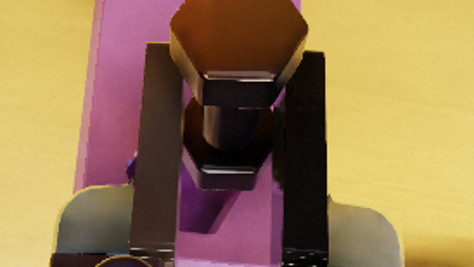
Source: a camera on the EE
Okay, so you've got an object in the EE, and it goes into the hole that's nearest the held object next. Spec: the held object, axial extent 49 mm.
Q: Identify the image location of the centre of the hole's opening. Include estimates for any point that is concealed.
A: (186, 175)
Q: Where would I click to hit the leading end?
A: (226, 149)
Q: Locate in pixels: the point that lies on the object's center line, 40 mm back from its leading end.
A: (236, 52)
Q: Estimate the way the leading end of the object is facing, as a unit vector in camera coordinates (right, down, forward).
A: [0.00, 0.49, 0.87]
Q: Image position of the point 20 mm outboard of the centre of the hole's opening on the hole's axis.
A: (210, 145)
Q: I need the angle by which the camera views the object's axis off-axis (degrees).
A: 23.0 degrees
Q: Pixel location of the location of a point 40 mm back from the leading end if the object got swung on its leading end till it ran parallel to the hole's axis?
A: (297, 66)
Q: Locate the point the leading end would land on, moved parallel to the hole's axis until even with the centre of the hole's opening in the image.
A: (208, 170)
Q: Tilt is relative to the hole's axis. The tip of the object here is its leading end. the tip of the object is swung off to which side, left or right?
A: right
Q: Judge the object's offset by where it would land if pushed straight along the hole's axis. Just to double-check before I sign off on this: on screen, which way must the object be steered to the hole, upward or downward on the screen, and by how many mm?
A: Downward, 1.8 mm
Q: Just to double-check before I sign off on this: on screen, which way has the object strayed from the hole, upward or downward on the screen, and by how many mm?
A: Upward, 1.8 mm
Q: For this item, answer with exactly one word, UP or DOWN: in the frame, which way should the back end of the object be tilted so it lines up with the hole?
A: DOWN
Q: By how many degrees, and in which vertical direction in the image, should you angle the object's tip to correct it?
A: 2.9° up
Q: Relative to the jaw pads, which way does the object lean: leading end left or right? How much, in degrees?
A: Right, 0.6 degrees
